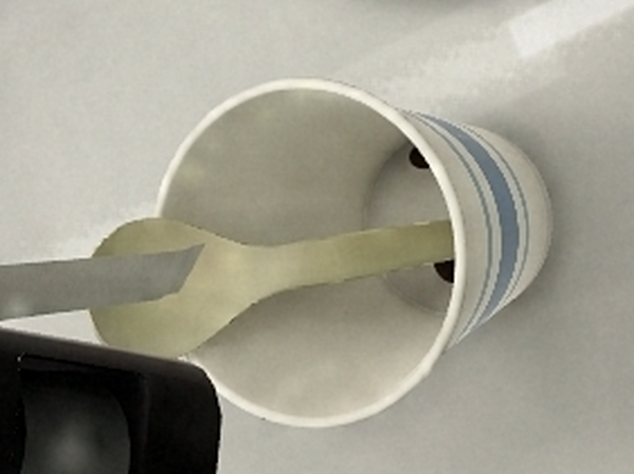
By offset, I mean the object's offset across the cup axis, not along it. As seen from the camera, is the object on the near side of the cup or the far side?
near
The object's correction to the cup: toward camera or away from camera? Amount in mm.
Away from camera, 8.2 mm.
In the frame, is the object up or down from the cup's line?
It's up from the line in the frame.
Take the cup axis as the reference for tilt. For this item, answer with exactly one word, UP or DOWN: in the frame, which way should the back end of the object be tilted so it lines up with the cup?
DOWN
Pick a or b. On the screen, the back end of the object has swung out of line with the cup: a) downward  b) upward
b
